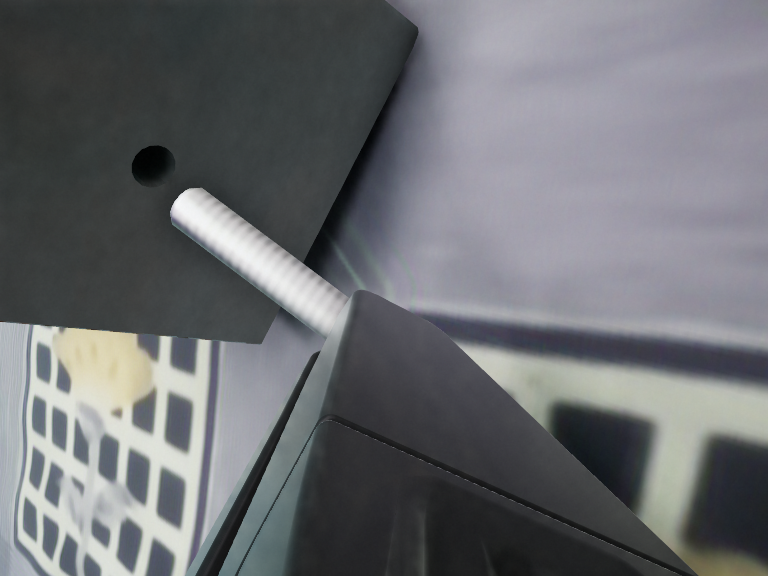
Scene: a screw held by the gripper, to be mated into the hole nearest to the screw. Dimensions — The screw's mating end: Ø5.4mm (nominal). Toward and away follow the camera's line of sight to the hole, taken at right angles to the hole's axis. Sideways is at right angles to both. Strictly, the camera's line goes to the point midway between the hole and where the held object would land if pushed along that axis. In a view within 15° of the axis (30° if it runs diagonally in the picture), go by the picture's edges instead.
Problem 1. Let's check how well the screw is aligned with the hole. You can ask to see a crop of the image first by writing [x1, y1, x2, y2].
[0, 110, 420, 530]
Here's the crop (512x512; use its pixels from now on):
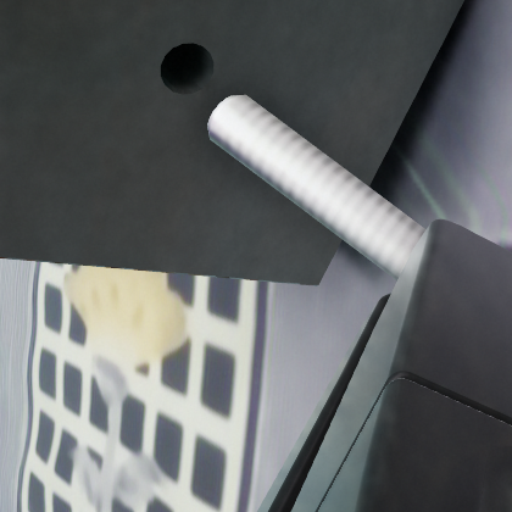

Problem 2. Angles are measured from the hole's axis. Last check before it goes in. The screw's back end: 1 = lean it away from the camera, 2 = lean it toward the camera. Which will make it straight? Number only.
2

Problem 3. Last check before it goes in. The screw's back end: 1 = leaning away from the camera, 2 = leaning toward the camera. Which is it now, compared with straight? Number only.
1

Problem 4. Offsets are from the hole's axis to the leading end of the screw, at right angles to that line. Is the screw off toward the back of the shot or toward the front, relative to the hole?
Toward the front
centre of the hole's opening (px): (187, 69)
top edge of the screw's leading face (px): (241, 90)
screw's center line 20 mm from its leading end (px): (389, 238)
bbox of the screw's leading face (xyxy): [202, 89, 242, 136]
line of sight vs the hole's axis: 31°
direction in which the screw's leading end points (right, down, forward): [-0.80, -0.60, 0.06]
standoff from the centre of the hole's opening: 0.0159 m
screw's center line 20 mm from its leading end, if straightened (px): (333, 218)
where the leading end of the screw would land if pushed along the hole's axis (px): (158, 51)
